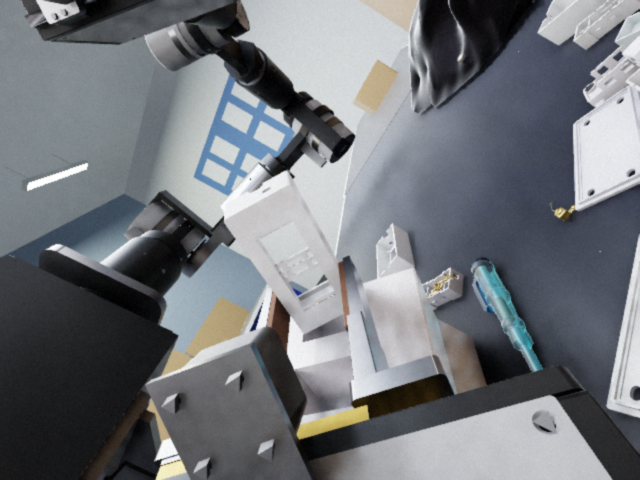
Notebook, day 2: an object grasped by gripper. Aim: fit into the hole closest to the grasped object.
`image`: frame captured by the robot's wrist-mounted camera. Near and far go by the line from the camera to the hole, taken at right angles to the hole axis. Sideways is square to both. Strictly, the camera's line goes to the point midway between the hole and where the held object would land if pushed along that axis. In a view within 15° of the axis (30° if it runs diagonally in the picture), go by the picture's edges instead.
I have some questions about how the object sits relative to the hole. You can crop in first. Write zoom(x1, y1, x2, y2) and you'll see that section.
zoom(220, 170, 430, 380)
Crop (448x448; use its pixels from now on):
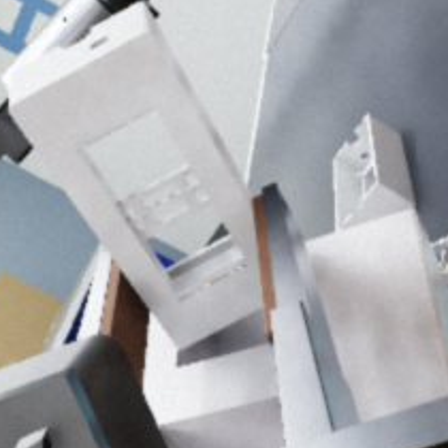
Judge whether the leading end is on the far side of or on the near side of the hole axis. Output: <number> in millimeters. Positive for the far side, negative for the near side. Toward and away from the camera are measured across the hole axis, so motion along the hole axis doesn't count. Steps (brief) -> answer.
Leading end at (229, 295), hole at (242, 313)
Gap along the axis ≈ 3.9 mm
Pushed straight in, it lands at (235, 305)
Its miss has a component of 10.9 px to the far side
Scale that way ≈ 2.38 px/mm
Offset = 10.9 / 2.38 = 4.6 mm
Answer: 4.6
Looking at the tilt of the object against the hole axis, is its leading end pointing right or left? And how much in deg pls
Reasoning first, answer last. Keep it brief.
Leading end at (229, 295)
50 mm back along its center line: (138, 150)
If it were straight, that would be at (135, 150)
The difference has a component of 1.9 px right
At about 4.27 px/mm, that's 1.9 / 4.27 = 0.4 mm
Its back end leans asin(0.4 / 50) = 0° that way
Answer: 0°
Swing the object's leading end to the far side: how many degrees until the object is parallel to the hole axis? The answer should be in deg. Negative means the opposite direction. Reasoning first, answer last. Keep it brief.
Leading end at (229, 295)
50 mm back along its center line: (138, 150)
If it were straight, that would be at (135, 150)
The difference has a component of 0.9 px to the near side
At about 1.68 px/mm, that's 0.9 / 1.68 = 0.5 mm
Its back end leans asin(0.5 / 50) = 1° that way, so its leading end points to the far side
Answer: -1
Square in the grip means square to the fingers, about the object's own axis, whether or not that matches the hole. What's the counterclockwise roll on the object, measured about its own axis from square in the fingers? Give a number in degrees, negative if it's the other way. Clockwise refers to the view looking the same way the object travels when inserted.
11
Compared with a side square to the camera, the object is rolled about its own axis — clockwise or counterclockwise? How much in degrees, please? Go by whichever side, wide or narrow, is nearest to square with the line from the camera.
8° clockwise
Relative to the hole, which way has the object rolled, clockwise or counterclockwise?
Counterclockwise
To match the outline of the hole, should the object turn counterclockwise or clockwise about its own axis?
Clockwise
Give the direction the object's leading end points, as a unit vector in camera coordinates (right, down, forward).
[0.44, 0.78, 0.45]
